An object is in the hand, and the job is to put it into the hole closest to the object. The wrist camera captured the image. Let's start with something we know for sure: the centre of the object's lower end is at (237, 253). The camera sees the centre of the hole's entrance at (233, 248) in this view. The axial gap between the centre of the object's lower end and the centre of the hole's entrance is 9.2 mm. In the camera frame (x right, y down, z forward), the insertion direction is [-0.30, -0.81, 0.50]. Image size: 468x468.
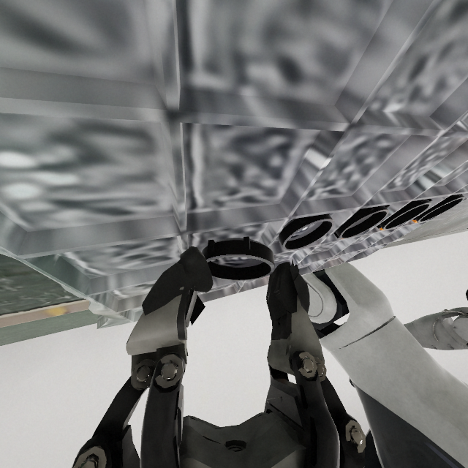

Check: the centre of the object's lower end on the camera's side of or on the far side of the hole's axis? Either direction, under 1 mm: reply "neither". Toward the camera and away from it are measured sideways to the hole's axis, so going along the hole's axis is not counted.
camera's side
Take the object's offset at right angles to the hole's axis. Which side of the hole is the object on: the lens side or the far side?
the lens side
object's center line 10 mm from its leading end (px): (237, 267)
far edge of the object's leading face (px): (240, 264)
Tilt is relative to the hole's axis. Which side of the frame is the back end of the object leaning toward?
Left
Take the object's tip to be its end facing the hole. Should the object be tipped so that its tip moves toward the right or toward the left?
Its tip should move toward the left.
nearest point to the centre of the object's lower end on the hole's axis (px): (236, 259)
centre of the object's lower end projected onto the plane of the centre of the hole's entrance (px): (233, 241)
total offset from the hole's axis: 10.8 mm
